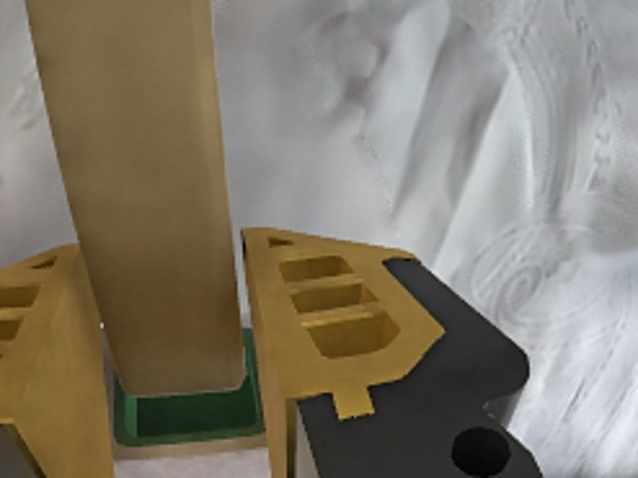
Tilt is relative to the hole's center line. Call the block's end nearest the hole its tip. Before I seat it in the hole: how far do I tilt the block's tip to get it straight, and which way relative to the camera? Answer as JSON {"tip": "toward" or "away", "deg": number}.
{"tip": "away", "deg": 1.5}
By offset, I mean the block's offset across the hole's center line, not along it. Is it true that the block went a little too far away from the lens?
Yes
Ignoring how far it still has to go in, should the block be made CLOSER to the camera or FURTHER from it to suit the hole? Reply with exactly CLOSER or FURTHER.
CLOSER
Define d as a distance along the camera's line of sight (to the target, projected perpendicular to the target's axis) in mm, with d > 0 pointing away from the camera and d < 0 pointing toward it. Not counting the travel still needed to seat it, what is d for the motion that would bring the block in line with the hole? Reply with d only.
-4
